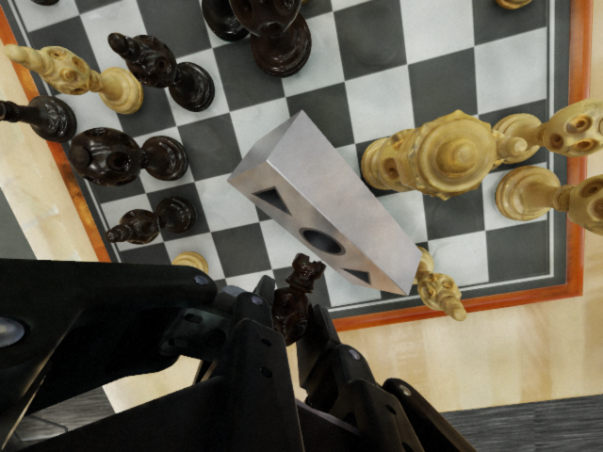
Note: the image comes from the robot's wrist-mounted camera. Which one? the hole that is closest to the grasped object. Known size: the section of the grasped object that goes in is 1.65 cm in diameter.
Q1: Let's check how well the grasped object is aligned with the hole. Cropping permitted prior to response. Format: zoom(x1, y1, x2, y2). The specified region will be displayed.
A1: zoom(220, 170, 410, 360)
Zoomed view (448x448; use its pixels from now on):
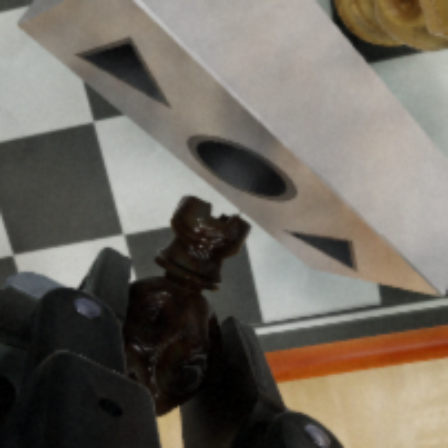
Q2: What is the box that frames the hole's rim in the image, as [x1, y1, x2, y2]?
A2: [196, 141, 286, 196]
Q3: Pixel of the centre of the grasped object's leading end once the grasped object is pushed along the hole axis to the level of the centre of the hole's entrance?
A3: x=239, y=166
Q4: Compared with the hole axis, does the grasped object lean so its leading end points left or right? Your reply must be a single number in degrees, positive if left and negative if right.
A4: 3
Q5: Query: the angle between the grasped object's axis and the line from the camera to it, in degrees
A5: 85
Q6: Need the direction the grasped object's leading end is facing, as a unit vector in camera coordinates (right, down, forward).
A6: [0.42, -0.89, 0.18]
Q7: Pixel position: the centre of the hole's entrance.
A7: x=240, y=169
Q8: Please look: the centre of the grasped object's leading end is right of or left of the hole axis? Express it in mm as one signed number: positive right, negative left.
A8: -0.5
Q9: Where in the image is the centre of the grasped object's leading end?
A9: x=218, y=208
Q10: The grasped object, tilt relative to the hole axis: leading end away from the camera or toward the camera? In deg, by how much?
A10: 11 degrees toward
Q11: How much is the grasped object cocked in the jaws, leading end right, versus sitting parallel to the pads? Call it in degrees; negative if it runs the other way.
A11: -4
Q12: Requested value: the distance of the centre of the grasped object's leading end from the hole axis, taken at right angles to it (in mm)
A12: 1.7
